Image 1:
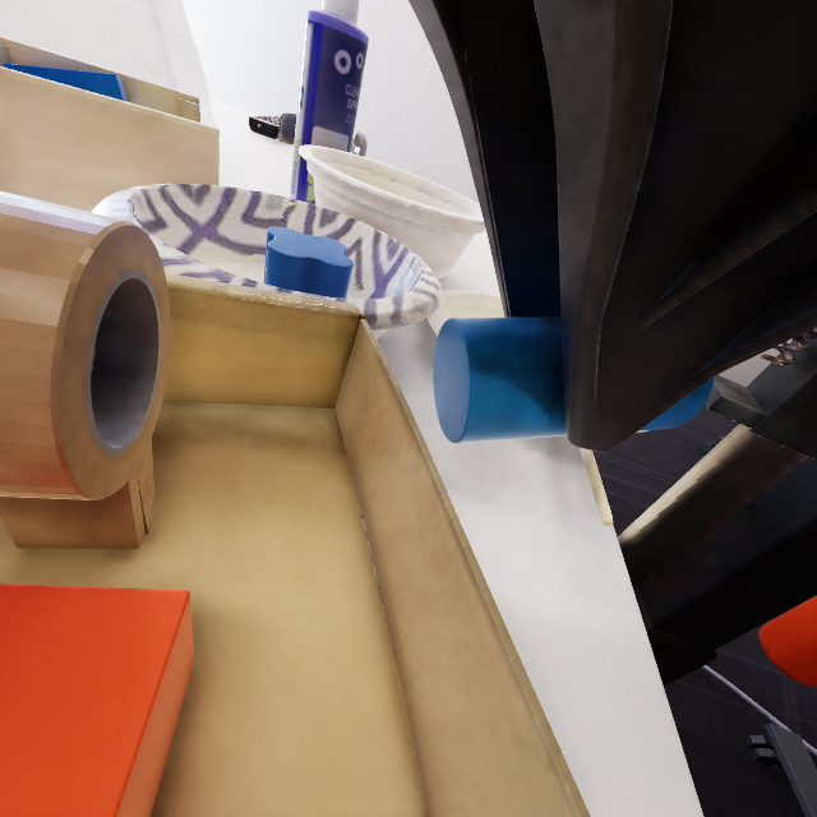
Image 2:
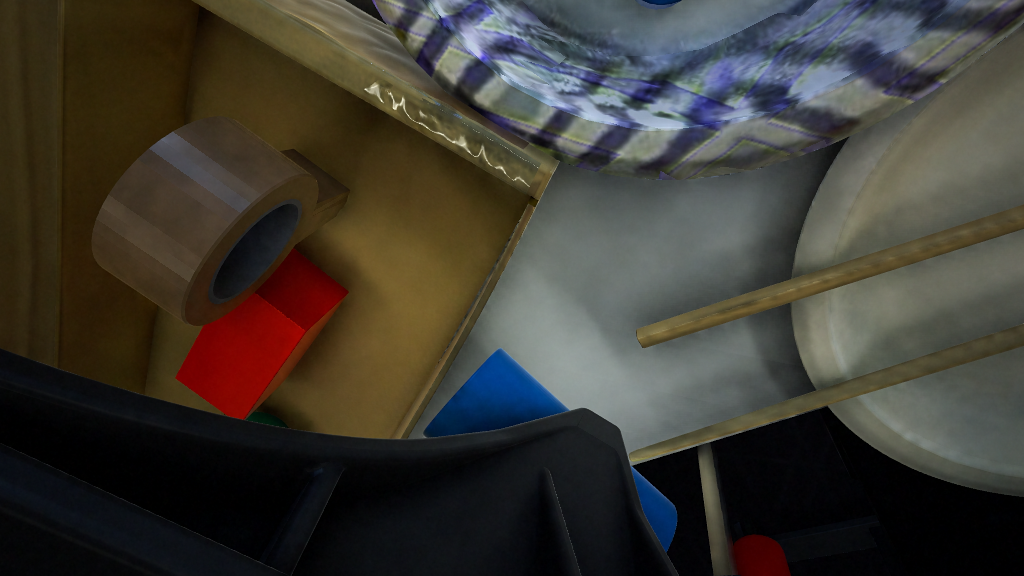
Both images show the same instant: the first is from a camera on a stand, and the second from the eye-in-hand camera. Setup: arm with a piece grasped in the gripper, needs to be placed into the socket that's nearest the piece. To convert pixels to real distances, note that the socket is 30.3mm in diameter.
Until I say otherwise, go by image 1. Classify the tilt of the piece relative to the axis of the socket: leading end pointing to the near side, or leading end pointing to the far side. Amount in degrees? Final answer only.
6.6 degrees to the far side
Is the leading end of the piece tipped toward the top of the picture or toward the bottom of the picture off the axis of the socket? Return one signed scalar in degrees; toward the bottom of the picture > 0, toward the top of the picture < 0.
+10.6
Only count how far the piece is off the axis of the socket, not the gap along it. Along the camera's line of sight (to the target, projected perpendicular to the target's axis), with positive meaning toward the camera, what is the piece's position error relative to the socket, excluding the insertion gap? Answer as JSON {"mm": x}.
{"mm": -1.7}
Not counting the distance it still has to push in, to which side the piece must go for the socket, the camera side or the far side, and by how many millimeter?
To the camera side, 1.7 mm.
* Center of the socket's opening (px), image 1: [131, 364]
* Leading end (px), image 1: [448, 381]
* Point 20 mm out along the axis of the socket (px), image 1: [249, 380]
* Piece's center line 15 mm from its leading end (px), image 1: [507, 379]
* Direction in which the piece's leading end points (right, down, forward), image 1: [-0.98, 0.05, -0.19]
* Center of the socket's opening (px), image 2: [258, 251]
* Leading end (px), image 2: [462, 389]
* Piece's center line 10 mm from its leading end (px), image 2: [490, 415]
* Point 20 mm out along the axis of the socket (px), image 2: [323, 297]
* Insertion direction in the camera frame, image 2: [-0.80, -0.59, -0.10]
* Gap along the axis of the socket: 63.0 mm
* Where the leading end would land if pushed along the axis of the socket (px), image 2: [254, 243]
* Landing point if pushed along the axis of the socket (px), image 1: [138, 331]
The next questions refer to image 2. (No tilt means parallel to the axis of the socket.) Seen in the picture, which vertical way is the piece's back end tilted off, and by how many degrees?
Down, 7.7°
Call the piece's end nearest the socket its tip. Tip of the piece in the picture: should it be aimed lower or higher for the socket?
lower
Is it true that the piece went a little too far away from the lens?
No
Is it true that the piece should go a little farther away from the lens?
Yes
